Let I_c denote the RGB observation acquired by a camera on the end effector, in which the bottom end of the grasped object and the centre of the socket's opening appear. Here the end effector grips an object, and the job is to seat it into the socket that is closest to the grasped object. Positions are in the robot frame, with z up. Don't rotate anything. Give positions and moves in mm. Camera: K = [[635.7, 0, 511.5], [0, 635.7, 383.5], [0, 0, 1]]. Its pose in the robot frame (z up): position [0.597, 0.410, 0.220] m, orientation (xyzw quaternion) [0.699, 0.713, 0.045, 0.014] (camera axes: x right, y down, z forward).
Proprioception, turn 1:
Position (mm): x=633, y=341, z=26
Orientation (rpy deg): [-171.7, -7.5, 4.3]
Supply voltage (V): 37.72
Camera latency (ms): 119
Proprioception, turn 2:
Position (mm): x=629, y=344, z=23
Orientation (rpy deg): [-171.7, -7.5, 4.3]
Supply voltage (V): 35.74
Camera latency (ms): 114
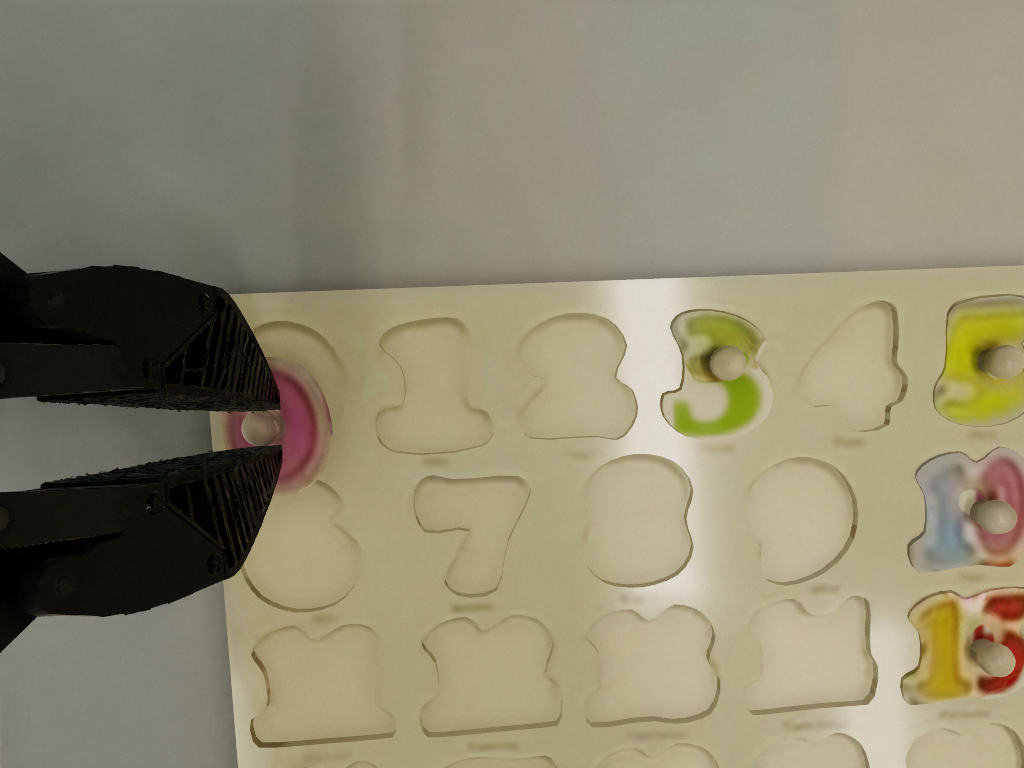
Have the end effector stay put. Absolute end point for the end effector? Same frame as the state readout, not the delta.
x=629, y=344, z=23
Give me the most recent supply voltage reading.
35.74 V
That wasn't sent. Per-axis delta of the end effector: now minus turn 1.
x=-4, y=3, z=-3
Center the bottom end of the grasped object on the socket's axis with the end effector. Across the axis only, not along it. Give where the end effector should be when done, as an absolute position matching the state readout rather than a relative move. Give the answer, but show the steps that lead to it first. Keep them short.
Now at x=629, y=344, z=23
Move by x=-11, y=0, z=0
x: 629 - 11 = 618
y: 344 + 0 = 344
z: 23 + 0 = 23
=> x=618, y=344, z=23
